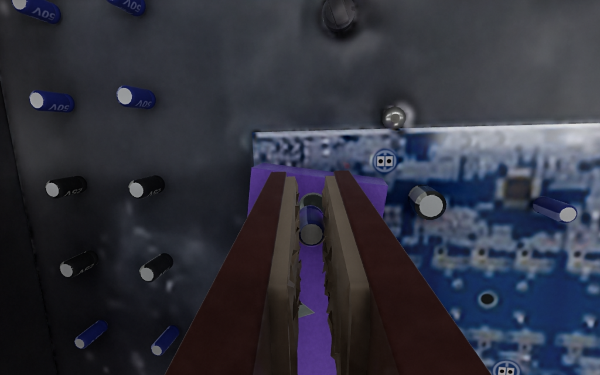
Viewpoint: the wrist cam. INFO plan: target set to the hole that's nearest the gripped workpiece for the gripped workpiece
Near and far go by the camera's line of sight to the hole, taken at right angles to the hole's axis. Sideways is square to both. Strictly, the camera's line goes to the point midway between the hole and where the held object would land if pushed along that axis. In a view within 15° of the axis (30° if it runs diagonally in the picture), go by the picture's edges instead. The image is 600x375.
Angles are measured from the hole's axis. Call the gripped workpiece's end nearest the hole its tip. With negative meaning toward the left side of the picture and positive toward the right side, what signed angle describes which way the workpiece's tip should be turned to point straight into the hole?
+9°
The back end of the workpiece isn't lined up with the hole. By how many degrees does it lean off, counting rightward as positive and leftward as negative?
+9°
